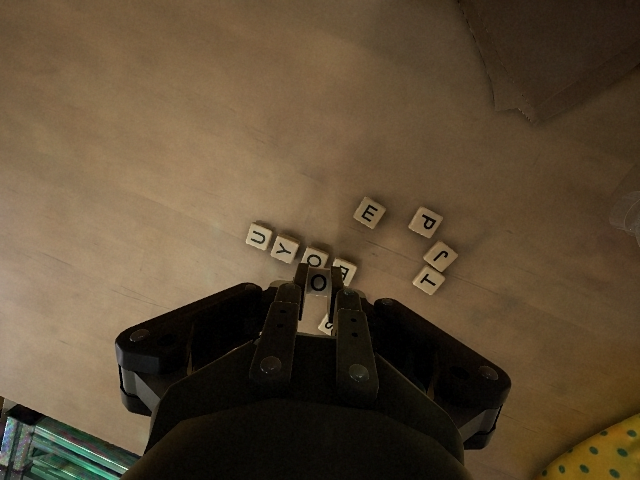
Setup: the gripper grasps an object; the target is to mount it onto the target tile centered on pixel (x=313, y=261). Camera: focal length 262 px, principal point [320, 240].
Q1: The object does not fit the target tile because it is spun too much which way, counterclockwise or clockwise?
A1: counterclockwise
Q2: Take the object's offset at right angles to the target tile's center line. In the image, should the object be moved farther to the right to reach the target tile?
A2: No
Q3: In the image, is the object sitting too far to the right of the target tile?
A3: Yes
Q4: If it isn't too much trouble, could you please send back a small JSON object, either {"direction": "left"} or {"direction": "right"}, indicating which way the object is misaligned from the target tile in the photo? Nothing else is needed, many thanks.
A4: {"direction": "right"}
